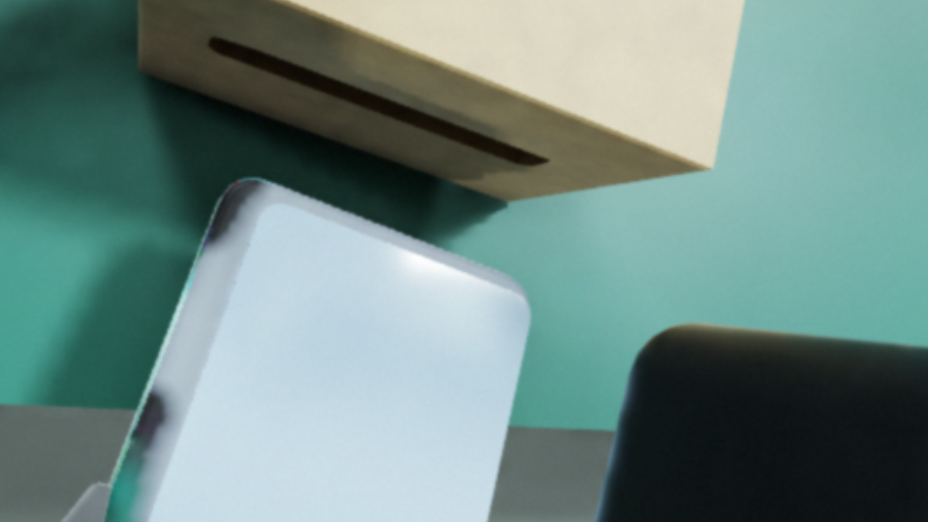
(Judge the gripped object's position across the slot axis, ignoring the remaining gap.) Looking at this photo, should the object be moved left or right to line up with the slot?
It should be moved left.

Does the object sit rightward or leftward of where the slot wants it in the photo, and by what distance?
Rightward, 8.8 mm

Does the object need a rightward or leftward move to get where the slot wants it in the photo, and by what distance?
Leftward, 8.8 mm

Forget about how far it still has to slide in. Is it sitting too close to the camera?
No

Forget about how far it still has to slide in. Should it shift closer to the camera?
Yes

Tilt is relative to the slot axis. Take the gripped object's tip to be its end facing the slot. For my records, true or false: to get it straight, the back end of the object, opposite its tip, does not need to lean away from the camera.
False

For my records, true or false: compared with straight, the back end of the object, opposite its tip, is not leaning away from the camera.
True

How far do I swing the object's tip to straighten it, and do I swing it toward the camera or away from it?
8°, toward the camera
